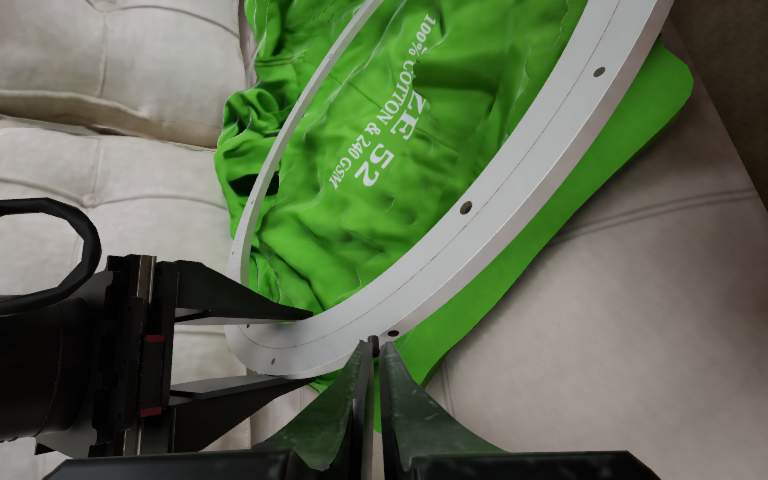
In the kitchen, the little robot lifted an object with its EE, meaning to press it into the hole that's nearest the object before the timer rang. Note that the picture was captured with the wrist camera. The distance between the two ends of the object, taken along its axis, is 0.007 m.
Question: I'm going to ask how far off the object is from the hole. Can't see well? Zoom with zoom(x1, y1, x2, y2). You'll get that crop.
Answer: zoom(320, 280, 420, 380)
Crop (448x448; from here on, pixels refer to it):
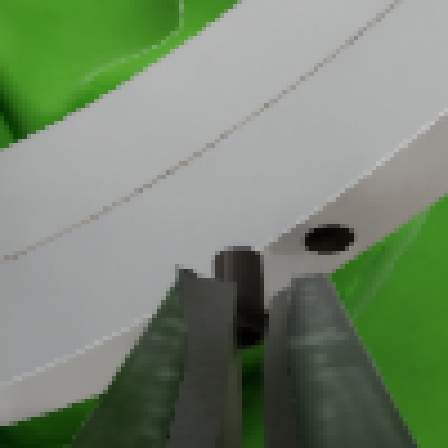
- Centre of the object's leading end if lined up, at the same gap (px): (332, 269)
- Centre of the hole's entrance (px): (329, 239)
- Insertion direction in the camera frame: [-0.07, -0.70, 0.71]
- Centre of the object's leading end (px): (237, 261)
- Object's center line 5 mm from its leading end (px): (240, 314)
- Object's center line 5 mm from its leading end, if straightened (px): (240, 314)
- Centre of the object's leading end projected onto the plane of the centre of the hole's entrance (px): (235, 231)
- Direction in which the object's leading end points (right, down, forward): [-0.07, -0.70, 0.71]
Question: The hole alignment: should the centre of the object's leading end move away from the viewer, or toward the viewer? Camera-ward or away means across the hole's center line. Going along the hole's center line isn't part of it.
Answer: Away
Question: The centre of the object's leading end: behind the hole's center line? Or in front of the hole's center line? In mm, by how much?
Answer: 2.5 mm in front
